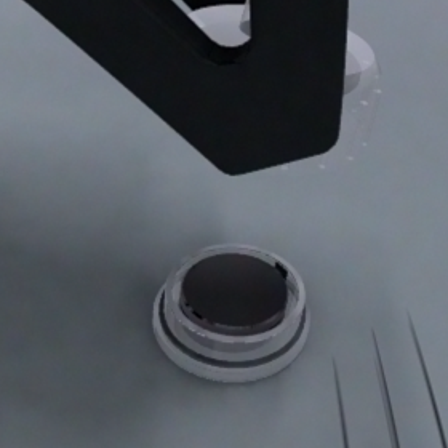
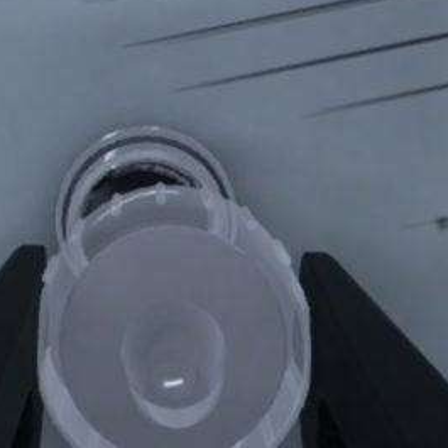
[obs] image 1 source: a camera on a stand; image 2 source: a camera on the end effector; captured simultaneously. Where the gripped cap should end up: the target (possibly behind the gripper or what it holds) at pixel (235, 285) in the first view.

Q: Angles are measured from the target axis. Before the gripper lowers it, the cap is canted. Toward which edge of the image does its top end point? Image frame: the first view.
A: Right

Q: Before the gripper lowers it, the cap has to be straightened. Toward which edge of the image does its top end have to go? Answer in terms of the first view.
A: Left

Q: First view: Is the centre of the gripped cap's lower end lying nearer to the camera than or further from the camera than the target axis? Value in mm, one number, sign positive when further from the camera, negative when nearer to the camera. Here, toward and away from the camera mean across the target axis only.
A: -2

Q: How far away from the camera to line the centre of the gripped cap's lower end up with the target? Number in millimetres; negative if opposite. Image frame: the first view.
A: 2
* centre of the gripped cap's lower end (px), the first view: [263, 117]
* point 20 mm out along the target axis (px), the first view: [246, 195]
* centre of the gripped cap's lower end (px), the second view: [170, 314]
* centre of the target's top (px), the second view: [143, 232]
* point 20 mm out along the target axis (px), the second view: [146, 279]
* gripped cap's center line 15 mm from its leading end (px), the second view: [174, 360]
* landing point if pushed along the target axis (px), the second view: [158, 221]
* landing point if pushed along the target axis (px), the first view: [242, 296]

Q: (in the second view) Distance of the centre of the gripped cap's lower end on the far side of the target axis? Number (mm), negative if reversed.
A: -1
